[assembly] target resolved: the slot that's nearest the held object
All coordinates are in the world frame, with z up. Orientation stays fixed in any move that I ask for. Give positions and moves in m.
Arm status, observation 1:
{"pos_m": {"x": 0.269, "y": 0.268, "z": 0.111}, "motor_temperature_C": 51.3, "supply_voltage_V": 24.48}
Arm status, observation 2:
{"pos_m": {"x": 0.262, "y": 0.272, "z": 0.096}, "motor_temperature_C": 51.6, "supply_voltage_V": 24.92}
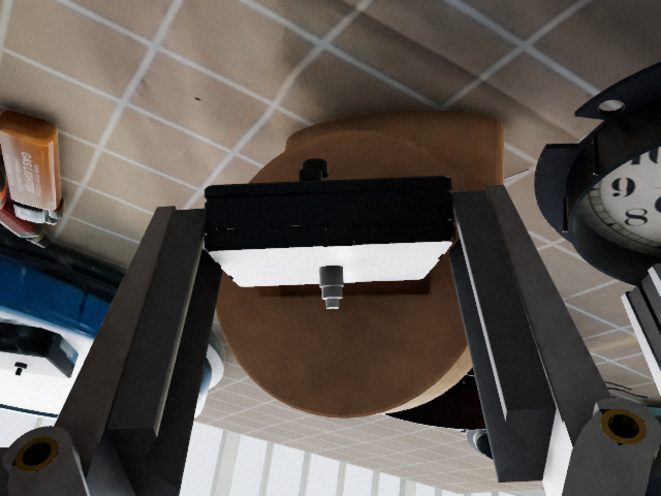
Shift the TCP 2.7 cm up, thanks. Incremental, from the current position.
{"x": 0.000, "y": 0.000, "z": 0.027}
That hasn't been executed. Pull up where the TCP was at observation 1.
{"x": 0.269, "y": 0.268, "z": 0.111}
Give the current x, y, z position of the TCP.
{"x": 0.262, "y": 0.272, "z": 0.096}
